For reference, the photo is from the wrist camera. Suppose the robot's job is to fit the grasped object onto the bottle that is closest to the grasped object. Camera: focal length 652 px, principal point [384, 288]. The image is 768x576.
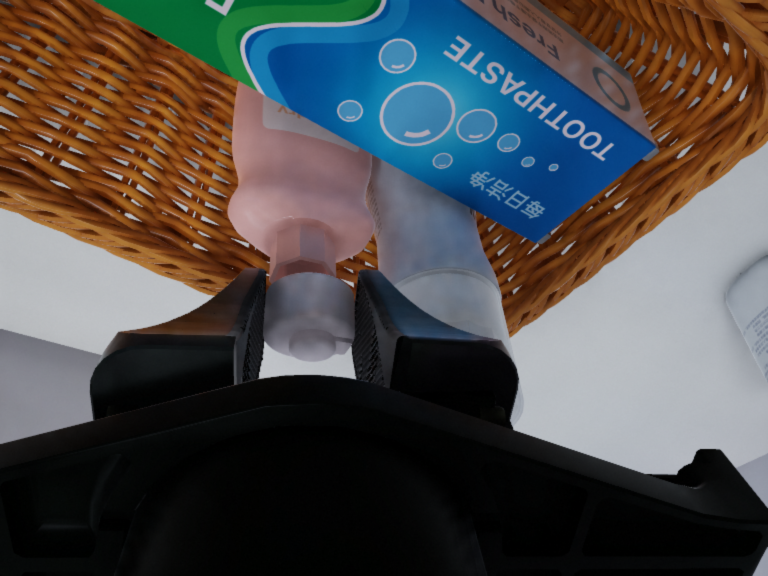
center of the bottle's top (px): [302, 278]
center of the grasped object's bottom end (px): [310, 295]
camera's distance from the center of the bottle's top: 19.9 cm
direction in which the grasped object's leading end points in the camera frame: [-0.04, -0.84, 0.54]
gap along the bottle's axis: 10 mm
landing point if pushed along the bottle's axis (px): [310, 269]
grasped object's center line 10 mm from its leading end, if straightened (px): [310, 322]

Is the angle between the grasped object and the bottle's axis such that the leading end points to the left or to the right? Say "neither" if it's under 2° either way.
neither

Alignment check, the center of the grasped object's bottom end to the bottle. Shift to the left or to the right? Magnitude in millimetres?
2 mm left

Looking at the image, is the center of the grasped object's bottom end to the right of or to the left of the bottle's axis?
right

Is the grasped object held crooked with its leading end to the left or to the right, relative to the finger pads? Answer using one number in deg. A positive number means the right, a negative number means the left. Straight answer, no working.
-1

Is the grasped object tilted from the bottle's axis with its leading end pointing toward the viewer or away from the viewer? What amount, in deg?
8° toward

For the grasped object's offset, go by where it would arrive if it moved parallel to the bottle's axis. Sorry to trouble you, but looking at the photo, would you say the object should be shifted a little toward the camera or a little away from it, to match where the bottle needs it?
away

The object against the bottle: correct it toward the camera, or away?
away
